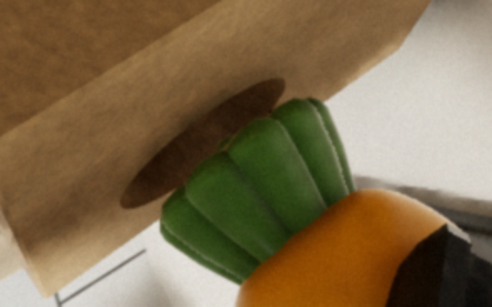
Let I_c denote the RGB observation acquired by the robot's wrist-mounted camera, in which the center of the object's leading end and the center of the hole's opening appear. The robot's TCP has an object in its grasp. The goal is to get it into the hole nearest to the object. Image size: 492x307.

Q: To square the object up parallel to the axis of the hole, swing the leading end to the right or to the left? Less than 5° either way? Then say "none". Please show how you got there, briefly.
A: Leading end at (222, 142)
20 mm back along its center line: (305, 247)
If it were straight, that would be at (303, 248)
The difference has a component of 1.8 px to the right
At about 6.86 px/mm, that's 1.8 / 6.86 = 0.3 mm
Its rear end leans asin(0.3 / 20) = 1° that way, so its leading end points to the left
=> none

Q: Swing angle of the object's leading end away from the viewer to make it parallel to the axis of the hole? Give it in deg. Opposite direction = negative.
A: 1

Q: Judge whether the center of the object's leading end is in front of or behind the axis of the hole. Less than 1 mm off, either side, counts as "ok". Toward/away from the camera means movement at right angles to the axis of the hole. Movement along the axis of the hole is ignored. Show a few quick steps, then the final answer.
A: Leading end at (222, 142), hole at (205, 144)
Gap along the axis ≈ 2.7 mm
Pushed straight in, it lands at (211, 128)
Its miss has a component of 8.6 px toward the viewer
Scale that way ≈ 1.39 px/mm
Offset = 8.6 / 1.39 = 6.2 mm
=> in front

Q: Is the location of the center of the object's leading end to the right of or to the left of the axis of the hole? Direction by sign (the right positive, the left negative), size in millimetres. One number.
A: 2.3
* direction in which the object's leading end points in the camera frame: [-0.62, -0.74, 0.26]
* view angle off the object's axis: 79°
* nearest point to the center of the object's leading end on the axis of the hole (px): (215, 157)
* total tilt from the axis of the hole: 1°
